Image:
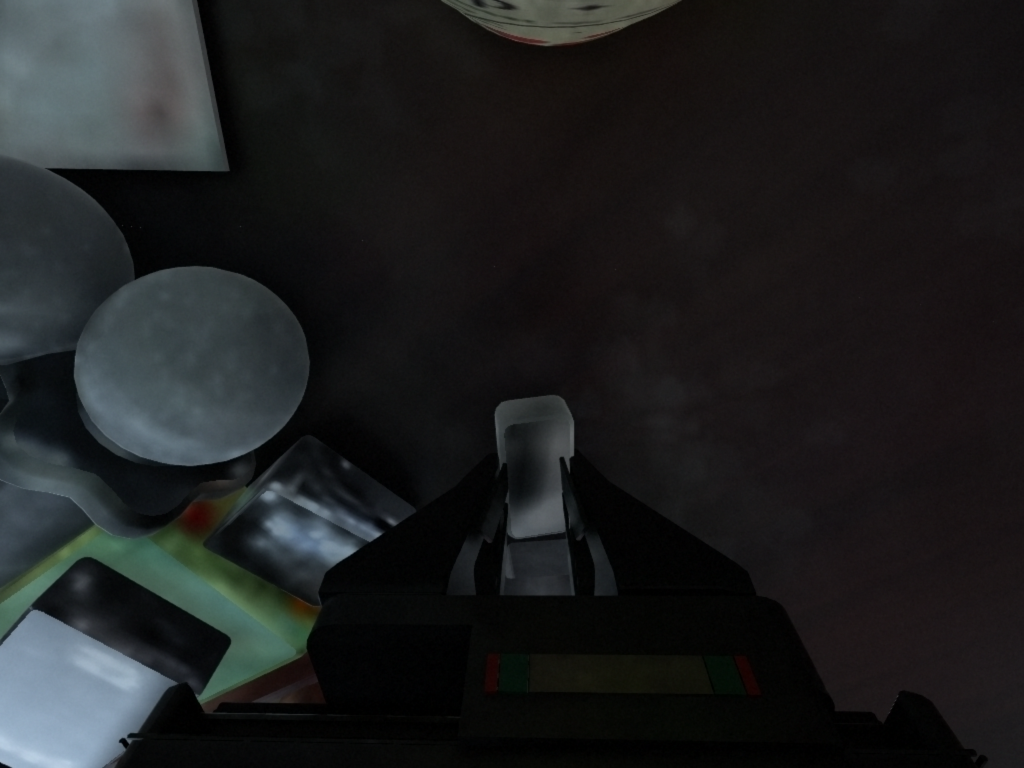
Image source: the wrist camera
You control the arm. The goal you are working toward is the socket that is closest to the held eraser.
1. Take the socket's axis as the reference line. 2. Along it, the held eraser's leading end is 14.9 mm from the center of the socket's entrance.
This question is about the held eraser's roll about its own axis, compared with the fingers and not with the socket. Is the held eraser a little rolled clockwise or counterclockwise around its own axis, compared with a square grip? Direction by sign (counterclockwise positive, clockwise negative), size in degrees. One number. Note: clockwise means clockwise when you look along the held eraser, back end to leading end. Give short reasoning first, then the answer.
Across its leading end, its midline runs from (508, 527) to (566, 519)
Square in the fingers, that would run from (507, 524) to (567, 523)
So it's rolled about 10° counterclockwise
Answer: 10
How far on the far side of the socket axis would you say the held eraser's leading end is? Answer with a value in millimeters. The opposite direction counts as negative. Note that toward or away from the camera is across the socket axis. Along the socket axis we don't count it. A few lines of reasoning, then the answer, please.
Leading end at (537, 523), socket at (541, 557)
Gap along the axis ≈ 14.9 mm
Pushed straight in, it lands at (542, 558)
Its miss has a component of 0.4 px to the near side
Scale that way ≈ 2.27 px/mm
Offset = 0.4 / 2.27 = 0.2 mm
Answer: -0.2
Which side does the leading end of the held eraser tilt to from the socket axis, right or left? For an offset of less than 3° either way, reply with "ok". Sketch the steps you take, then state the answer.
Leading end at (537, 523)
30 mm back along its center line: (533, 443)
If it were straight, that would be at (526, 444)
The difference has a component of 7.5 px right
At about 3.41 px/mm, that's 7.5 / 3.41 = 2.2 mm
Its back end leans asin(2.2 / 30) = 4° that way, so its leading end points left
Answer: left
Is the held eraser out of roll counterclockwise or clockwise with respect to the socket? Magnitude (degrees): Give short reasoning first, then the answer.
Across its leading end, its midline runs from (508, 527) to (566, 519)
Matched to the socket, that would run from (507, 524) to (567, 523)
So it's rolled about 10° counterclockwise
Answer: 10° counterclockwise
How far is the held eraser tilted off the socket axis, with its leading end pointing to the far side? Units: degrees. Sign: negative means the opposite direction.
-1
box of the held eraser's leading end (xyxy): [505, 506, 571, 542]
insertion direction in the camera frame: [0.13, 0.89, 0.44]
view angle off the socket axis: 45°
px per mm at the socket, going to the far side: 2.3
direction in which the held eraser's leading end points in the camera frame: [0.06, 0.90, 0.43]
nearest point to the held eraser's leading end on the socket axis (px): (536, 523)
